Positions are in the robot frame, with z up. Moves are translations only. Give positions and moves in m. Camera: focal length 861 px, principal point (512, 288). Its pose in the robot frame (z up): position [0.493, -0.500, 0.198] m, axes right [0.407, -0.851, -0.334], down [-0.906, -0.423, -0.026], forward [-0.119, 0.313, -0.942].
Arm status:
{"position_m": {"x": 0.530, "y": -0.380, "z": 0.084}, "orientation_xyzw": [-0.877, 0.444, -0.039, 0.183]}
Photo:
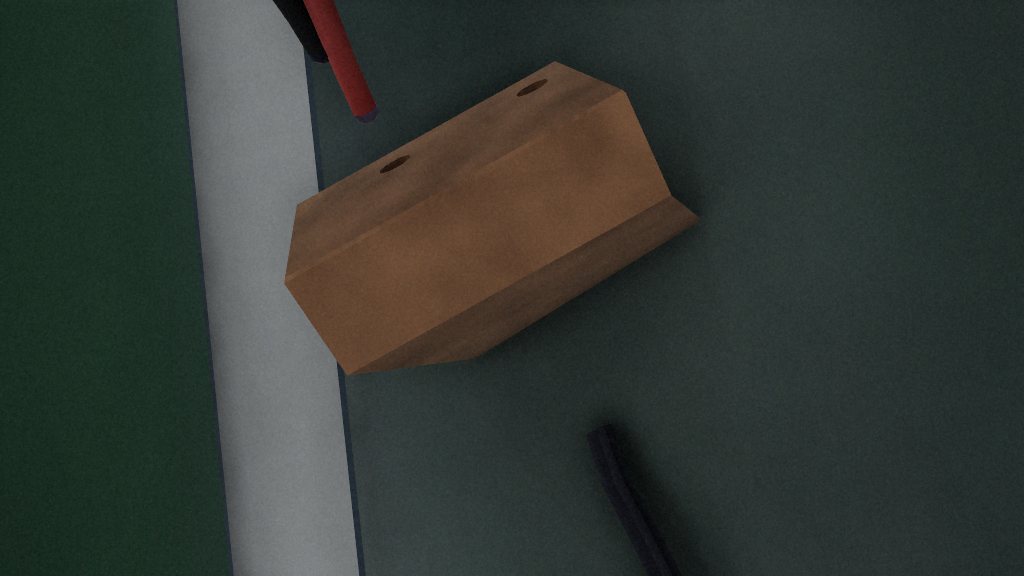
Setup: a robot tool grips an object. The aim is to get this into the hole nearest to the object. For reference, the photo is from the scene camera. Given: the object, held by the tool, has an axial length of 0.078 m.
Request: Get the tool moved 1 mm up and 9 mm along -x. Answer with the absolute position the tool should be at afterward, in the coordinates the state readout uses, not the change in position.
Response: {"x": 0.521, "y": -0.380, "z": 0.085}

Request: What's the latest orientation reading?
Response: [-0.877, 0.444, -0.039, 0.183]

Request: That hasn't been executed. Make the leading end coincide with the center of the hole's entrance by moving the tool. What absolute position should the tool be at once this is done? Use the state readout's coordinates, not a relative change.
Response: {"x": 0.524, "y": -0.386, "z": 0.078}
